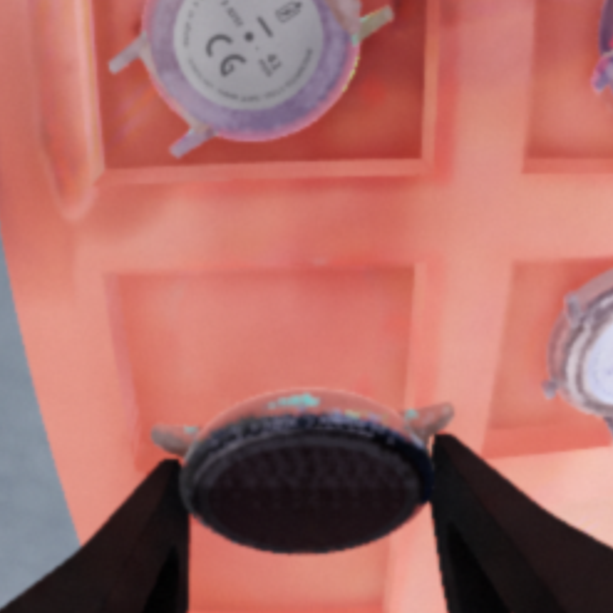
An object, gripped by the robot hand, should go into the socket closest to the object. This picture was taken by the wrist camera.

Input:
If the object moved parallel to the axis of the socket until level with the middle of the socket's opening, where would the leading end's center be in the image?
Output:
(301, 352)

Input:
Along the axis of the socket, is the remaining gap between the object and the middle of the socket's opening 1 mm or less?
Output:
no

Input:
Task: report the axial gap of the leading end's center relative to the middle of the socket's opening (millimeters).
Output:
33

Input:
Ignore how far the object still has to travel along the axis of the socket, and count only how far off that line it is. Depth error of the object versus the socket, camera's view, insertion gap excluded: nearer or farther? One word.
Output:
nearer

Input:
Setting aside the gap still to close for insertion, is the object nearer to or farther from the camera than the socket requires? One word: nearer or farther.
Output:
nearer

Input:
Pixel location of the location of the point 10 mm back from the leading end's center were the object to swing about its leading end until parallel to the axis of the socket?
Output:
(307, 488)

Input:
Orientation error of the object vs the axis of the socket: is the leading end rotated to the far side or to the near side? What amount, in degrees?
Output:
13.6° to the near side

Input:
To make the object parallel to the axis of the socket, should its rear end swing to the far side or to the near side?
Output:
near side

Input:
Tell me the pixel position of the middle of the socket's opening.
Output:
(267, 379)

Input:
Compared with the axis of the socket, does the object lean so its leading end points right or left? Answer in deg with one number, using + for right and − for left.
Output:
-0.1

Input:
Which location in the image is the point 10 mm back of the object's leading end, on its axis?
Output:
(307, 497)

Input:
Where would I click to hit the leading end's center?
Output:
(306, 450)
